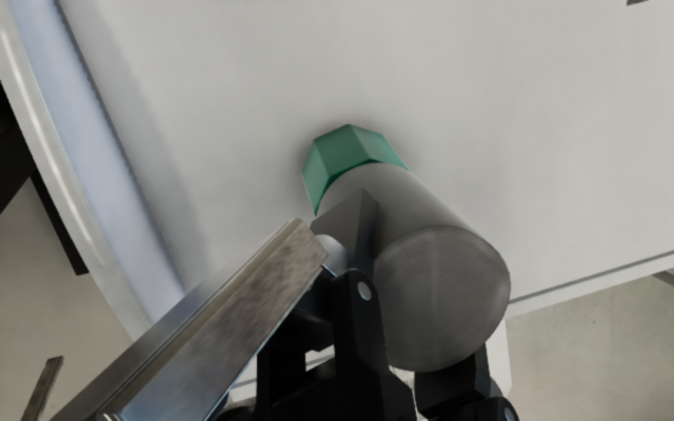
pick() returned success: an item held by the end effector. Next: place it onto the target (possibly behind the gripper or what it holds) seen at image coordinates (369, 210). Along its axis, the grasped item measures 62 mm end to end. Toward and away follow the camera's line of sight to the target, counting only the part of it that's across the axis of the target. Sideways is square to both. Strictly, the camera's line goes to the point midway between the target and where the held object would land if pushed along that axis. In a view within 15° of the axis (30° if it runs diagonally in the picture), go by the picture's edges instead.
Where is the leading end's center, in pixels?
(373, 219)
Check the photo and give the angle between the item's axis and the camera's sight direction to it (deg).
26
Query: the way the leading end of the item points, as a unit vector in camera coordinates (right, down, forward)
[-0.19, -0.35, 0.92]
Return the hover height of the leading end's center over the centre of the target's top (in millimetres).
2.8
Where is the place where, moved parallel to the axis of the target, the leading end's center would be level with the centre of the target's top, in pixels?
(372, 215)
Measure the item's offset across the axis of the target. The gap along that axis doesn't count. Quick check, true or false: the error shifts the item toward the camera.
False
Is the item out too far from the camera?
Yes
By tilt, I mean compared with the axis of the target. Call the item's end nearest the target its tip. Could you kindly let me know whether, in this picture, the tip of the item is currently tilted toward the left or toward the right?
The tip is tilted toward the left.
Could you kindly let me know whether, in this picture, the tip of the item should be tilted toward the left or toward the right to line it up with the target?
The tip should be tilted toward the right.
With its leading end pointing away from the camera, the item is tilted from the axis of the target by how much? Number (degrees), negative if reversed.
5
